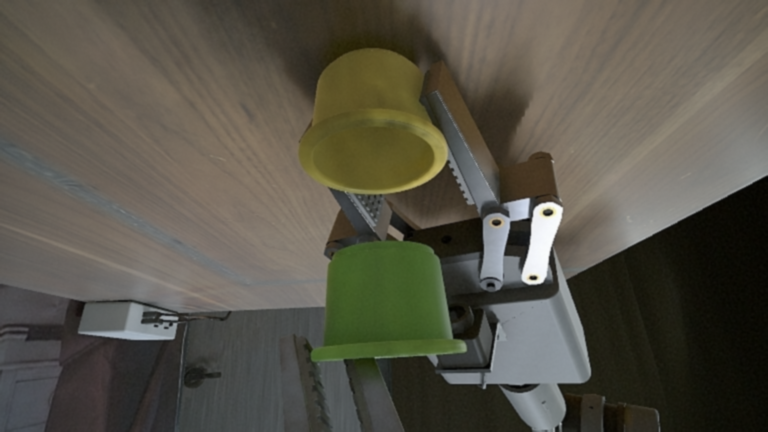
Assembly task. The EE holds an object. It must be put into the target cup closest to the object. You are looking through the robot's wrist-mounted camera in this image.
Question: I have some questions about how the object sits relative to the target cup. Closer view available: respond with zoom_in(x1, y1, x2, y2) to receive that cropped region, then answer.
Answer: zoom_in(180, 80, 530, 430)
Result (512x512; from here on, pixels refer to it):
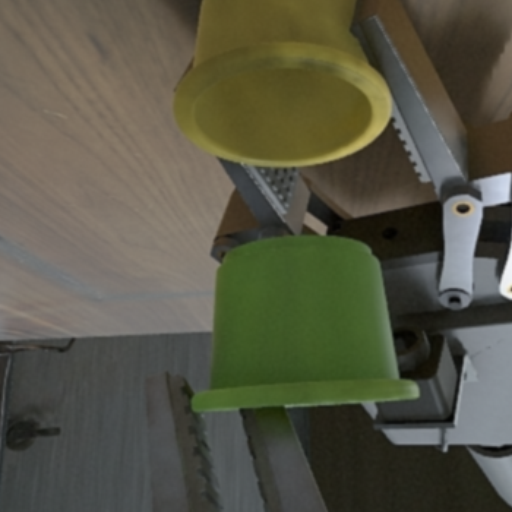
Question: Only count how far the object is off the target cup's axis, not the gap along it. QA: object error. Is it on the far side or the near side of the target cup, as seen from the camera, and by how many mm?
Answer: Far side, 8.6 mm
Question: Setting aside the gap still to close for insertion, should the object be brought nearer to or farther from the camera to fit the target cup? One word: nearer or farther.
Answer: nearer
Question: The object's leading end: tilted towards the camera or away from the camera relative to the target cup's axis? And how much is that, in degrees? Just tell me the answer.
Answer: 1° towards
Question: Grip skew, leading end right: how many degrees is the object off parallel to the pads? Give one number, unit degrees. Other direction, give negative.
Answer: 15
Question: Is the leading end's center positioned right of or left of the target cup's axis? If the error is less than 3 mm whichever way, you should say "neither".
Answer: neither
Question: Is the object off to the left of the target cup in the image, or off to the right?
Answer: It's off to the right.
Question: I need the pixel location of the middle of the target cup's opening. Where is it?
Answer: (282, 121)
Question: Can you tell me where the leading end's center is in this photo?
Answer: (297, 256)
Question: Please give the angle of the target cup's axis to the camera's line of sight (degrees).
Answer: 60
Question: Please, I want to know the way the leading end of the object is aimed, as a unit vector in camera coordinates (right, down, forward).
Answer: [-0.06, -0.93, 0.36]
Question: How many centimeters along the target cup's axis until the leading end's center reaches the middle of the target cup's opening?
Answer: 3.32 cm
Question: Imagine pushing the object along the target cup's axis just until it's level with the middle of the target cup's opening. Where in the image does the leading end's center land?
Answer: (292, 137)
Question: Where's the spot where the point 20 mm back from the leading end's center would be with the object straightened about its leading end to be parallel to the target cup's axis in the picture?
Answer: (300, 339)
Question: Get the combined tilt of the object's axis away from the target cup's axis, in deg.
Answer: 1
